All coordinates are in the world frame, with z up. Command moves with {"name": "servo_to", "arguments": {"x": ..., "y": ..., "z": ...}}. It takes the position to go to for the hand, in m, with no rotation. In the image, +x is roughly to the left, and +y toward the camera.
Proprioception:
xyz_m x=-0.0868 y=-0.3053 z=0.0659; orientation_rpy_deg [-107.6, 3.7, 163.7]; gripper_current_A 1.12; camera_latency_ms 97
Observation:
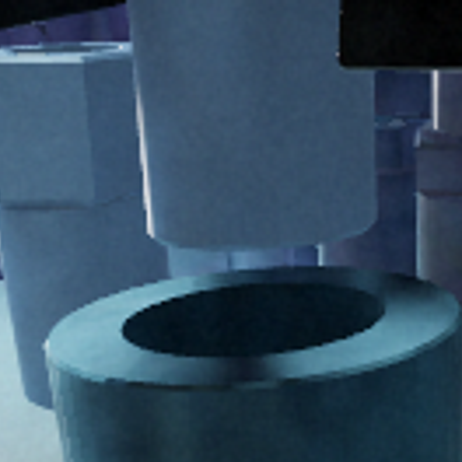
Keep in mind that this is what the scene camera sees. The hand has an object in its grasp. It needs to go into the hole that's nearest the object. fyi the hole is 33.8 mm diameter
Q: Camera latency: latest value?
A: 97 ms
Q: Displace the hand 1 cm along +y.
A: {"name": "servo_to", "arguments": {"x": -0.0868, "y": -0.2953, "z": 0.0659}}
